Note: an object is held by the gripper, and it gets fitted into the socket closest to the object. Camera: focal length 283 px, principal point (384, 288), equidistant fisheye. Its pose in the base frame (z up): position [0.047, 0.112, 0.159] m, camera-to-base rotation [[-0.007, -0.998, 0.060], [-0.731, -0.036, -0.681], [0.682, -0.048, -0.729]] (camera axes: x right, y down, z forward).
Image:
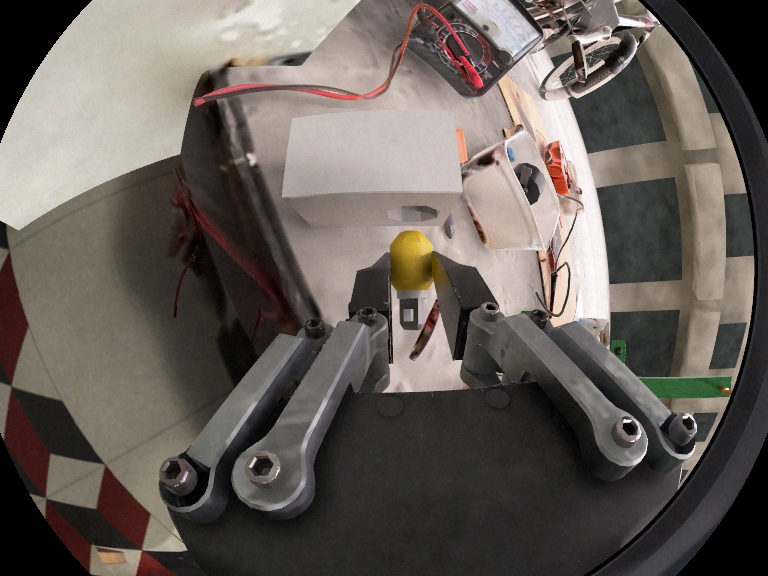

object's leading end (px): (410, 233)
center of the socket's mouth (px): (413, 214)
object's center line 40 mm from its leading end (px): (411, 316)
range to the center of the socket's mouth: 14.2 cm
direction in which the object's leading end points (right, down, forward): [-0.01, -1.00, 0.07]
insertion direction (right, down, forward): [-0.01, -1.00, 0.06]
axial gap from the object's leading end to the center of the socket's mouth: 10.0 mm
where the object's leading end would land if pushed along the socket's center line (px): (409, 213)
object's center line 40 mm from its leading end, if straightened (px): (411, 316)

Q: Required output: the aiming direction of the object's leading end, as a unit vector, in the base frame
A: [1.00, -0.01, -0.01]

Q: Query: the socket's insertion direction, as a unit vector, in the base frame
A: [1.00, 0.00, 0.00]

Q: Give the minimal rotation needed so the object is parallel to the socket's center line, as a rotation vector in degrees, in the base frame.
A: [0, -1, 0]

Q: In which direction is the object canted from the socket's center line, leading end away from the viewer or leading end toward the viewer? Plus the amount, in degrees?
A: away, 1 deg

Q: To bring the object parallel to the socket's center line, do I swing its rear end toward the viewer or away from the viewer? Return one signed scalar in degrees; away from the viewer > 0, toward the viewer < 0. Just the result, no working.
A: 1
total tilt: 1 deg
